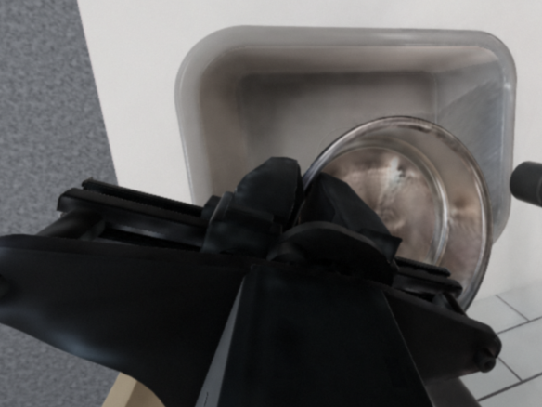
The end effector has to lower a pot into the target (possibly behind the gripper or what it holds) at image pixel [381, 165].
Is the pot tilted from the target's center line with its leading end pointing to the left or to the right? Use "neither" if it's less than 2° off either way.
left
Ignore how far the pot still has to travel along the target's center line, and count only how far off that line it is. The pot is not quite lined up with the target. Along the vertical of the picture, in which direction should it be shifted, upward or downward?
Upward
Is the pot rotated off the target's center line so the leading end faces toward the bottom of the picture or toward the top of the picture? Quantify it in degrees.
down, 9.1°
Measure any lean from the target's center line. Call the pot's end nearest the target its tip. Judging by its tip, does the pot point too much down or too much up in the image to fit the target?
down
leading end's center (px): (372, 222)
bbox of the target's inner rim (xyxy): [184, 39, 511, 309]
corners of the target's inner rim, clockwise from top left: (184, 39), (511, 44), (502, 241), (227, 309)
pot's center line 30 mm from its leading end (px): (406, 237)
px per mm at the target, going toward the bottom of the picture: 1.4
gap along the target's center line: 57.9 mm
